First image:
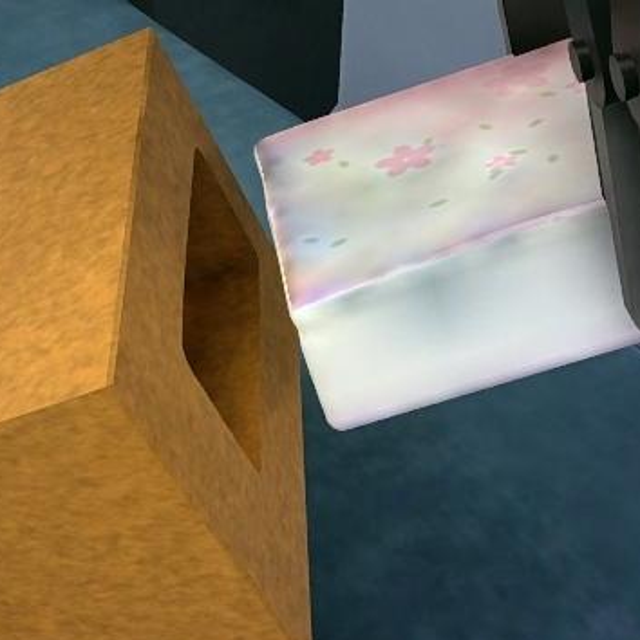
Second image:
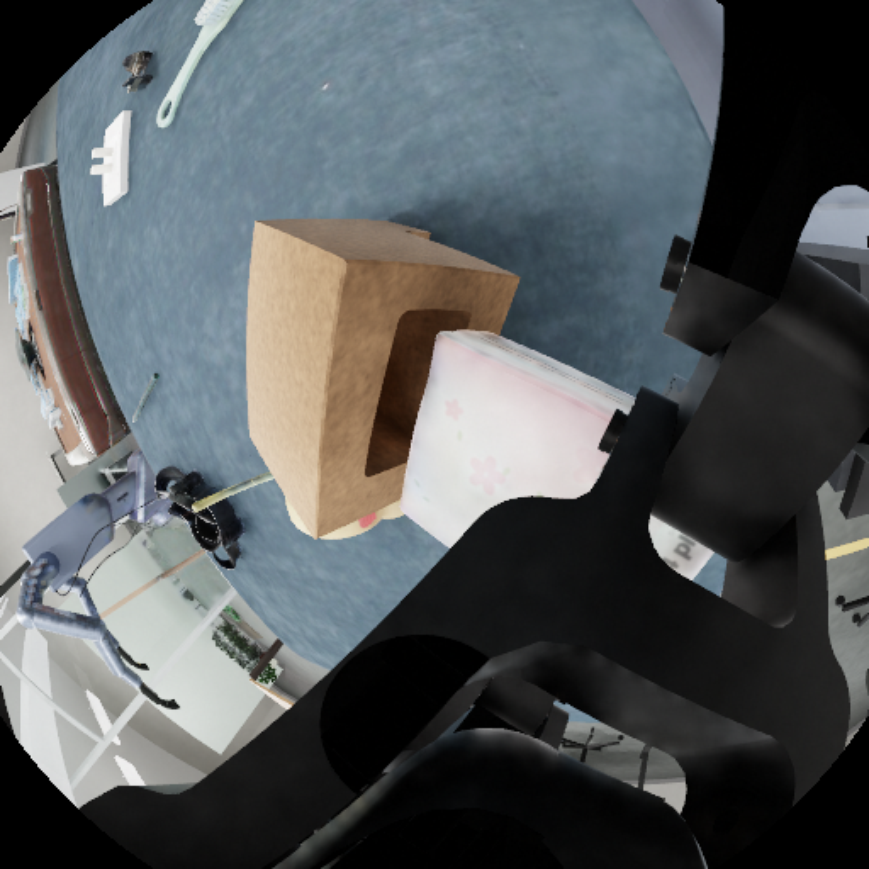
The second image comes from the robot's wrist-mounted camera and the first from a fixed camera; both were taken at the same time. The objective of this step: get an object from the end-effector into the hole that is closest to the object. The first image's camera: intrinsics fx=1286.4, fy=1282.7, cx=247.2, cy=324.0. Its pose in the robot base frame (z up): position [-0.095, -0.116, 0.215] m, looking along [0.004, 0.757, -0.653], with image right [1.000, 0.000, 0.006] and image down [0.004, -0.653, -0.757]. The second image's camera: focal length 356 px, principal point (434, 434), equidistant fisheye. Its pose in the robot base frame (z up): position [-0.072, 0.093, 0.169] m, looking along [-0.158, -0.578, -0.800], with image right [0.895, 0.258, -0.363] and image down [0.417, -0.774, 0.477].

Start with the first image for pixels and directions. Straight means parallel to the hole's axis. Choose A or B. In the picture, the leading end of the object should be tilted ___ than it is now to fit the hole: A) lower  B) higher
A
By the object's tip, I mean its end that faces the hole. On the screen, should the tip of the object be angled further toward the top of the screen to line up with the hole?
No
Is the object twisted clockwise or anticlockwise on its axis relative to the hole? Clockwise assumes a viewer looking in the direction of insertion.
Clockwise
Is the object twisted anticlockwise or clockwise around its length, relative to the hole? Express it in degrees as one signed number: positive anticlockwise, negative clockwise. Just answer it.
-4
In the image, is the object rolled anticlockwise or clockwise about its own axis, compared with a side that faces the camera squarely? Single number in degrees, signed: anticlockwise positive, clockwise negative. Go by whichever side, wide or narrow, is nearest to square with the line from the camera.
33
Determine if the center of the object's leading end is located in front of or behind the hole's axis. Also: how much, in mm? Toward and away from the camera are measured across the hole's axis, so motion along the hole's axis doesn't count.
0 mm
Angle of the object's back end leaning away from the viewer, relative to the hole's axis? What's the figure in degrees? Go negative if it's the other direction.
9
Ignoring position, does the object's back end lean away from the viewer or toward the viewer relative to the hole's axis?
Away
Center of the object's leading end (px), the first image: (285, 276)
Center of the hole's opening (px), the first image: (225, 297)
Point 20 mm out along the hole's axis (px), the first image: (342, 256)
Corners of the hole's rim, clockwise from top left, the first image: (192, 136), (259, 254), (261, 478), (179, 353)
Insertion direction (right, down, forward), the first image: [-0.91, 0.31, 0.27]
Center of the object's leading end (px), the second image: (438, 419)
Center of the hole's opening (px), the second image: (414, 398)
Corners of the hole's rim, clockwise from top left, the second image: (397, 310), (474, 308), (425, 454), (362, 480)
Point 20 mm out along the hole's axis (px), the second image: (463, 438)
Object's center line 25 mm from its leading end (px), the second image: (516, 464)
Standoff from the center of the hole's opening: 10 mm
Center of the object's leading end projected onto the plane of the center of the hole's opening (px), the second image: (413, 399)
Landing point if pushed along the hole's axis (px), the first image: (224, 297)
